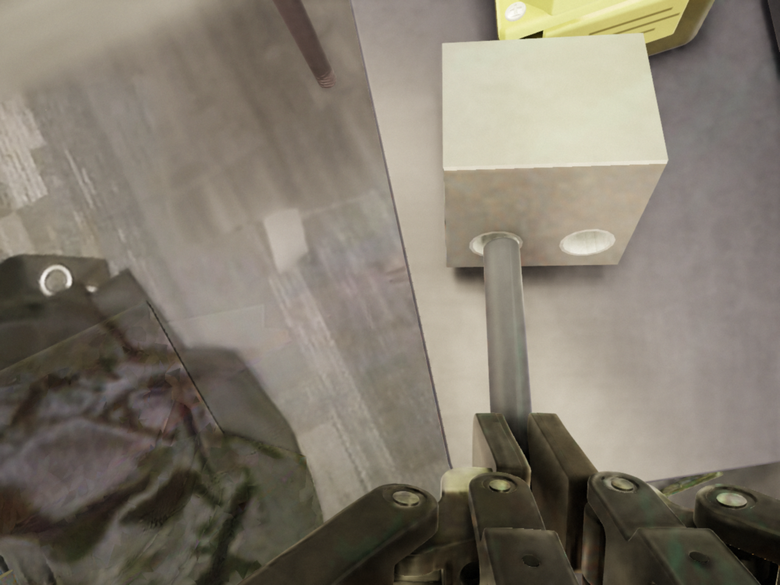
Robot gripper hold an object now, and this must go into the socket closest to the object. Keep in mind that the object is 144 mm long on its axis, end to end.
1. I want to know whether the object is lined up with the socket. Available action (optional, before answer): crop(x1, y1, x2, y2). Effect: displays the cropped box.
crop(370, 190, 540, 360)
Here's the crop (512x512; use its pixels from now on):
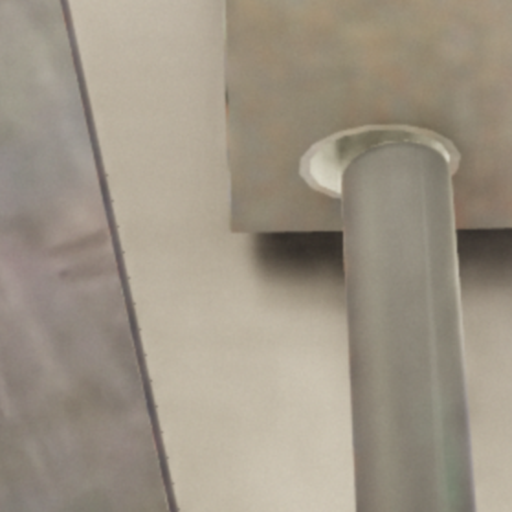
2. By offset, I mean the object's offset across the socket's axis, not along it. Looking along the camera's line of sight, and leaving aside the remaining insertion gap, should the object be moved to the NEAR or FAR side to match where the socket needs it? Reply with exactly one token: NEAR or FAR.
FAR
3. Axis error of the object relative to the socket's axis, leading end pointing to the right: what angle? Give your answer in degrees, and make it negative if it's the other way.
-0.6
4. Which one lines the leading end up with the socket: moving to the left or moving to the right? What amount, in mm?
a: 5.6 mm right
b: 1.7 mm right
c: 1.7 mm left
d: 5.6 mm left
c
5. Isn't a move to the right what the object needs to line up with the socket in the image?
No
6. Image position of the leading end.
(395, 160)
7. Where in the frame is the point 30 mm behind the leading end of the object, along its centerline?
(412, 425)
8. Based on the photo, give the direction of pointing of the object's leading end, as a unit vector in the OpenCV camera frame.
[0.02, -0.89, 0.45]
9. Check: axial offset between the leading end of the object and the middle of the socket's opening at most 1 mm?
yes
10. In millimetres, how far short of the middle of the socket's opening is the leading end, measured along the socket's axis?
0.6 mm
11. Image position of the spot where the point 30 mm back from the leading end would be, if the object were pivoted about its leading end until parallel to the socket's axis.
(409, 427)
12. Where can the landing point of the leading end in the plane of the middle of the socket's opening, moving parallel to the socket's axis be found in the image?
(395, 155)
